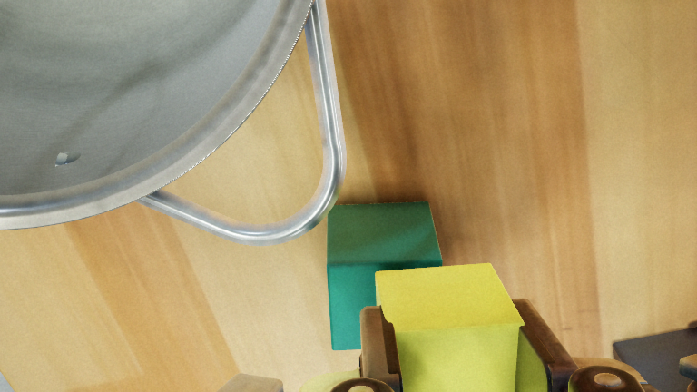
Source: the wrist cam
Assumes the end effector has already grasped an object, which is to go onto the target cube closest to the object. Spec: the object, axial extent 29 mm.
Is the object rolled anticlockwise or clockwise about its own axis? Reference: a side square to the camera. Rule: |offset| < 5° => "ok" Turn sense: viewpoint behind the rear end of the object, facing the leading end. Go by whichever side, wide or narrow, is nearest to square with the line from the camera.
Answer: clockwise

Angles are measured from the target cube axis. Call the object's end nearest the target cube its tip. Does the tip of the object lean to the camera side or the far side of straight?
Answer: It leans to the far side, by 10°.

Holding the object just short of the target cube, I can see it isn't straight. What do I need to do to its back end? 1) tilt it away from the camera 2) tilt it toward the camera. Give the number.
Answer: 1

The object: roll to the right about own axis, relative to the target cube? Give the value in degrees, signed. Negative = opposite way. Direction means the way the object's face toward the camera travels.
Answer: -1

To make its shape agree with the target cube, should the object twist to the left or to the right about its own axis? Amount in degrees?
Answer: 1° right

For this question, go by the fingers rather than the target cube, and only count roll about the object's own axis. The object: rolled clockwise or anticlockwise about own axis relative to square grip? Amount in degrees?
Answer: 1° anticlockwise
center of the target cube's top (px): (385, 307)
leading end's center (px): (433, 316)
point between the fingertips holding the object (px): (442, 334)
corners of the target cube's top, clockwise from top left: (325, 264), (443, 259), (440, 347), (331, 352)
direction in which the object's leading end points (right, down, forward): [-0.06, -0.35, 0.93]
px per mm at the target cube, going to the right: 3.8
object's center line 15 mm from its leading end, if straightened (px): (441, 358)
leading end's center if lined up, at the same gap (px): (386, 320)
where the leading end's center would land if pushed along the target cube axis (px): (431, 304)
